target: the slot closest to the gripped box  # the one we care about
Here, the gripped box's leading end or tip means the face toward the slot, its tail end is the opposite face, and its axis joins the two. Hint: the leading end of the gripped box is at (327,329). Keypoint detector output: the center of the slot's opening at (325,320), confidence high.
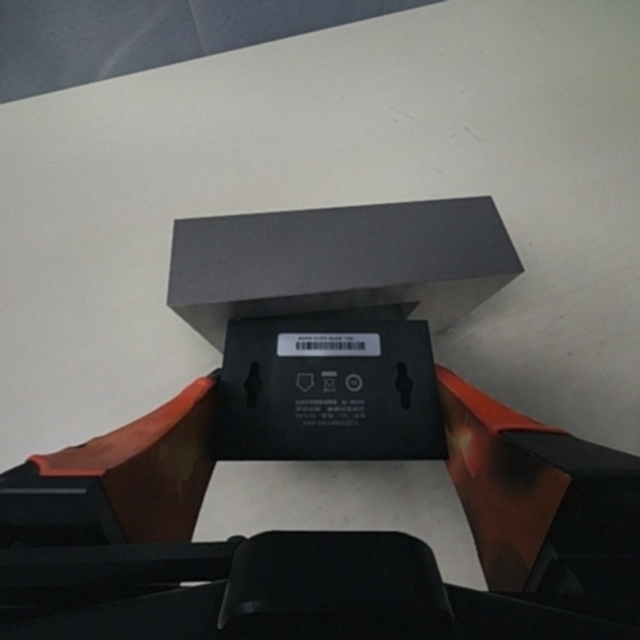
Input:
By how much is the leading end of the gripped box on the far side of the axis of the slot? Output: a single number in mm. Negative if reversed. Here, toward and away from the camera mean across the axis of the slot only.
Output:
-1.6

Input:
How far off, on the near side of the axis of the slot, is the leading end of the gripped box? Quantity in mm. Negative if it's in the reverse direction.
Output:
+1.6

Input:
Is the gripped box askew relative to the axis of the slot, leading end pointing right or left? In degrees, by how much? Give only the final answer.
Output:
Right, 6.7°

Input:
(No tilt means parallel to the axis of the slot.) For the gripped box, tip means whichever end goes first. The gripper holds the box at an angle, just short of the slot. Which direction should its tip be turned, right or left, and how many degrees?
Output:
Left, 6.7 degrees

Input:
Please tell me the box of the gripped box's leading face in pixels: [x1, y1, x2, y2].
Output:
[227, 319, 427, 337]

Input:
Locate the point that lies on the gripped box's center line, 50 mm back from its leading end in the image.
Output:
(328,452)

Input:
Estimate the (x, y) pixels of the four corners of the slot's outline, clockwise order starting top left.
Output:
(226,320), (421,300), (404,321), (240,338)

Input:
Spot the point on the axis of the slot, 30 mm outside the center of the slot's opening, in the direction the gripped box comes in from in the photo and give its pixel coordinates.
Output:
(334,386)

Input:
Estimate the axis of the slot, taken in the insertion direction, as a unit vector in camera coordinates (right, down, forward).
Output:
[-0.12, -0.92, 0.37]

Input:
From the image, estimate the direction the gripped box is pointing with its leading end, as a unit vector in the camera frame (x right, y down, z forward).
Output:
[0.00, -0.93, 0.38]

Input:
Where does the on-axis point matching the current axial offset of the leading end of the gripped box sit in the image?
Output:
(326,330)

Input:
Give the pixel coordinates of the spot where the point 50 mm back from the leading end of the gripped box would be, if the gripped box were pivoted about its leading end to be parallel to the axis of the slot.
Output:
(343,451)

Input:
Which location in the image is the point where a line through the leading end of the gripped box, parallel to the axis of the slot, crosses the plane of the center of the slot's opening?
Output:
(325,319)
